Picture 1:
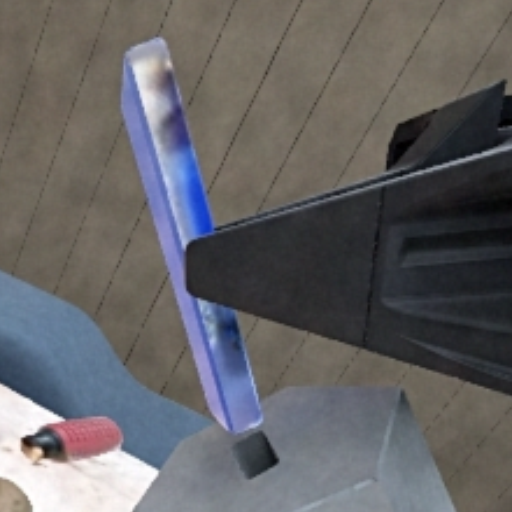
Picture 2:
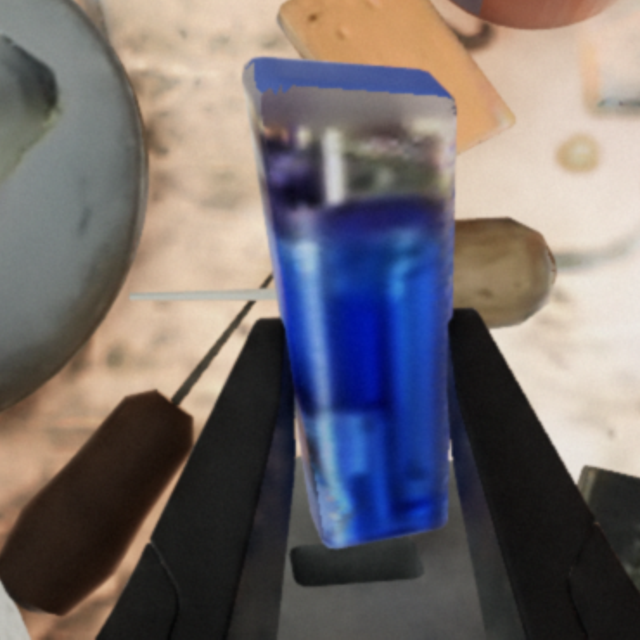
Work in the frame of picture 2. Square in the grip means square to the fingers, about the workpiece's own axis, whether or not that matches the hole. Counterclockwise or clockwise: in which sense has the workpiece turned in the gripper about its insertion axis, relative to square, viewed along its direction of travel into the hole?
Counterclockwise
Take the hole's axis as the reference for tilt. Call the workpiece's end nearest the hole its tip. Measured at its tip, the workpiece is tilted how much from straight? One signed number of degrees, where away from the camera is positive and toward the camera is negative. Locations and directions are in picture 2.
+12°
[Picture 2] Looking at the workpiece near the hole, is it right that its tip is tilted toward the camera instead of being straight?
No
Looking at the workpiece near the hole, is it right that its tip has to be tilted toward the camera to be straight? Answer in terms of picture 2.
Yes
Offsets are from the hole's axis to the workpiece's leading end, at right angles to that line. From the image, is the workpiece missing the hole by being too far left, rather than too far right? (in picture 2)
No
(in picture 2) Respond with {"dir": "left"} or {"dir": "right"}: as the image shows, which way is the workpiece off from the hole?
{"dir": "right"}
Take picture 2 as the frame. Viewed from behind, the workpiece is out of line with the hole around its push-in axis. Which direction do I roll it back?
Clockwise
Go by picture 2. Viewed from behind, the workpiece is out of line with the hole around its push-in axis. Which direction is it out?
Counterclockwise
